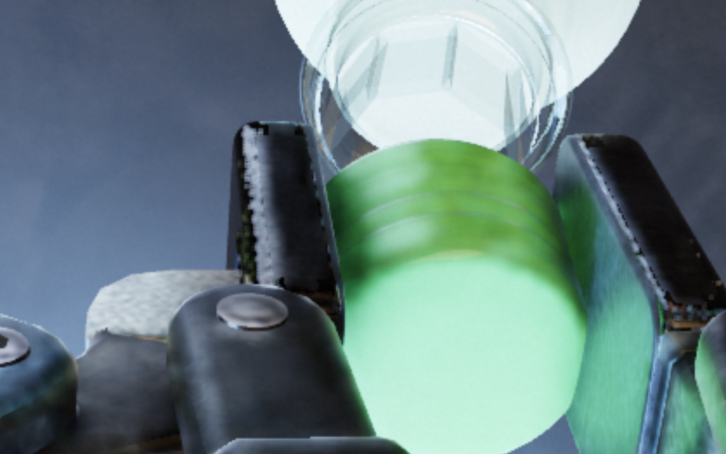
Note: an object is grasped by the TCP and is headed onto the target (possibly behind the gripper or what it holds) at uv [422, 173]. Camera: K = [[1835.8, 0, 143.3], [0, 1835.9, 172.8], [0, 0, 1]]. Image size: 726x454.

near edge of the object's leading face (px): [445, 132]
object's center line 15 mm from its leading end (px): [445, 346]
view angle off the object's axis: 36°
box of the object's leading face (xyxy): [291, 132, 562, 351]
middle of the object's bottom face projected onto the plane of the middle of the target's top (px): [428, 231]
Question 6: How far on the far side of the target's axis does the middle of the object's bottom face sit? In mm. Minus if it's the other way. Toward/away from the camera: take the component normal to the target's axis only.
+6.0
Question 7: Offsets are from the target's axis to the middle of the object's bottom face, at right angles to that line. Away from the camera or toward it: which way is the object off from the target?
away
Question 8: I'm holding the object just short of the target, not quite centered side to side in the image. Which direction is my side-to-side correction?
Leftward.
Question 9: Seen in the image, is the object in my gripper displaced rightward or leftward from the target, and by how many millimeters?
Rightward, 1.3 mm
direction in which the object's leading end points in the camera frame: [0.02, -0.55, 0.83]
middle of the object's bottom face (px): [426, 246]
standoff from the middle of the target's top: 3.2 mm
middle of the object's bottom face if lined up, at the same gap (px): [420, 188]
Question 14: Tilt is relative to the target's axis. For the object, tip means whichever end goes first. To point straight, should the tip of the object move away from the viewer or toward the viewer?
away
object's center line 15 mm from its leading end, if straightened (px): [416, 326]
